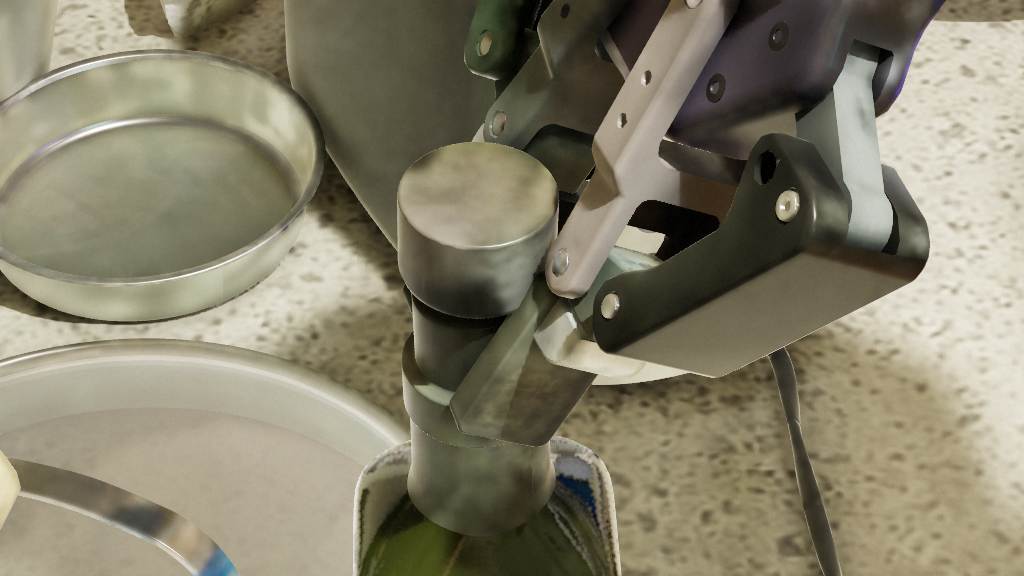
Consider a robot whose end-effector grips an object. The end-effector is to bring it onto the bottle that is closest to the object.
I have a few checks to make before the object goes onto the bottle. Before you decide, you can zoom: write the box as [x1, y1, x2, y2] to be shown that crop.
[340, 150, 560, 370]
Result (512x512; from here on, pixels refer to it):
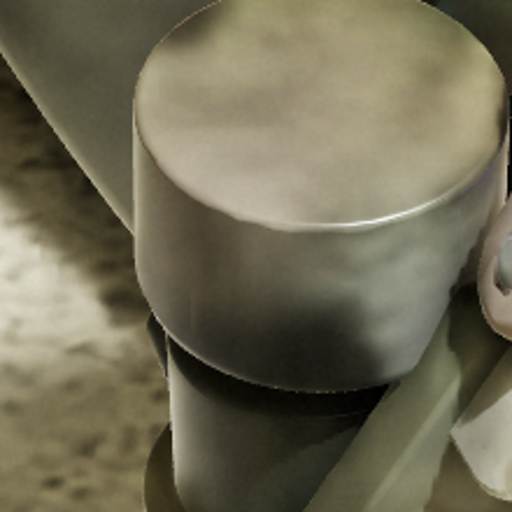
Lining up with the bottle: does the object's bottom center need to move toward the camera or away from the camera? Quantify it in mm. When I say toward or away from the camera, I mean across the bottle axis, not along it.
away, 1 mm
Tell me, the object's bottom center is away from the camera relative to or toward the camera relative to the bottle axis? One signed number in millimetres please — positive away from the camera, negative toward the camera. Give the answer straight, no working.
-1
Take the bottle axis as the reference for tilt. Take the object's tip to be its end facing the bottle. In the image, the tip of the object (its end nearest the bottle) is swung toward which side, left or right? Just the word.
left
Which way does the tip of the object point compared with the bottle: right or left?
Left
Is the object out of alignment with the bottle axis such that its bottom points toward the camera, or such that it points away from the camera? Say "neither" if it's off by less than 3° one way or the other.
neither
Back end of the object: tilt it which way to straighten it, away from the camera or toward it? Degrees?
Away from the camera, 2°
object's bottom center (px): (318, 272)
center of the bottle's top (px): (314, 319)
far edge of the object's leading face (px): (314, 150)
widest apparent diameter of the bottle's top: 298 px
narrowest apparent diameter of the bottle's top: 198 px
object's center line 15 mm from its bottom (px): (321, 136)
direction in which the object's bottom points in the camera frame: [-0.02, 0.72, 0.69]
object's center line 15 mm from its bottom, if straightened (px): (313, 133)
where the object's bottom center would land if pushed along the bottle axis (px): (320, 323)
